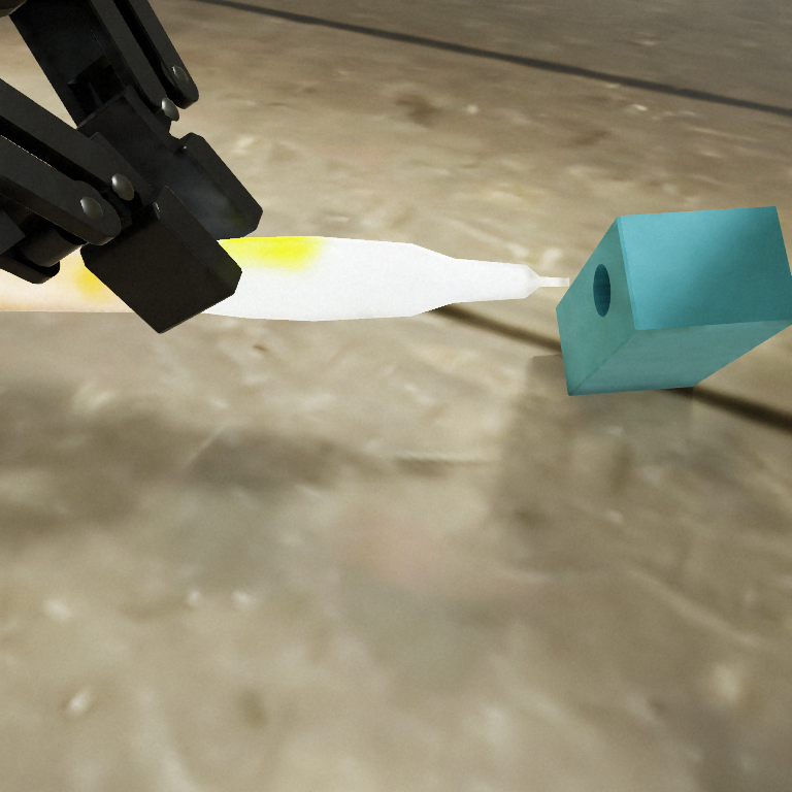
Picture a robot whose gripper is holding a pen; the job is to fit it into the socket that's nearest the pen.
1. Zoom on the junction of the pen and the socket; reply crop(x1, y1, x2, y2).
crop(400, 150, 670, 420)
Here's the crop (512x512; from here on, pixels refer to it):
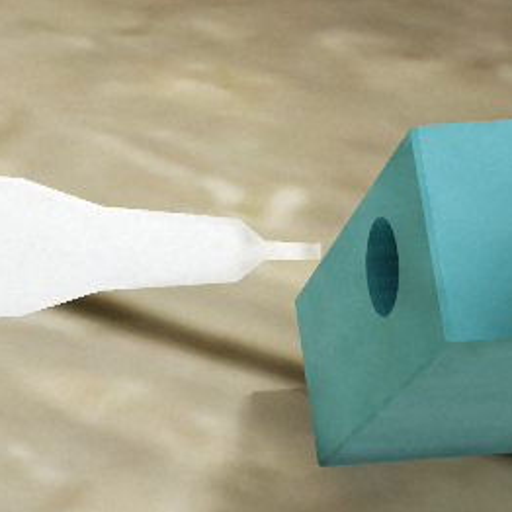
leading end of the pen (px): (320, 251)
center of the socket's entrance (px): (381, 267)
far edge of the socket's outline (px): (365, 268)
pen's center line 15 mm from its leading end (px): (162, 249)
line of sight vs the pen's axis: 82°
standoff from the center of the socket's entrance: 6.4 mm
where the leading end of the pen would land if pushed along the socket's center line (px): (386, 247)
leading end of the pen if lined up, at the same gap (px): (316, 271)
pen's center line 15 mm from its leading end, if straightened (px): (164, 261)

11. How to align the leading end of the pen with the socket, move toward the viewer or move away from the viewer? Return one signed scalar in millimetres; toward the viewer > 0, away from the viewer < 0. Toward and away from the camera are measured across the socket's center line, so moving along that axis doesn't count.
-1.4

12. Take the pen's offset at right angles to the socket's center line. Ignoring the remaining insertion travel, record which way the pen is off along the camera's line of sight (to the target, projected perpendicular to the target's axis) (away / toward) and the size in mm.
Toward, 1.4 mm

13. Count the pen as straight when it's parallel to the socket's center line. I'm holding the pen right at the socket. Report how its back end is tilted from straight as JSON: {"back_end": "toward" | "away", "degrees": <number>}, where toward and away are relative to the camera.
{"back_end": "away", "degrees": 8}

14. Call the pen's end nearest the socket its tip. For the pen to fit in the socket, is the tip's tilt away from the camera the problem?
No

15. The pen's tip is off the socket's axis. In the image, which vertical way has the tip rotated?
Down

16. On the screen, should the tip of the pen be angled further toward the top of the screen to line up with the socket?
Yes
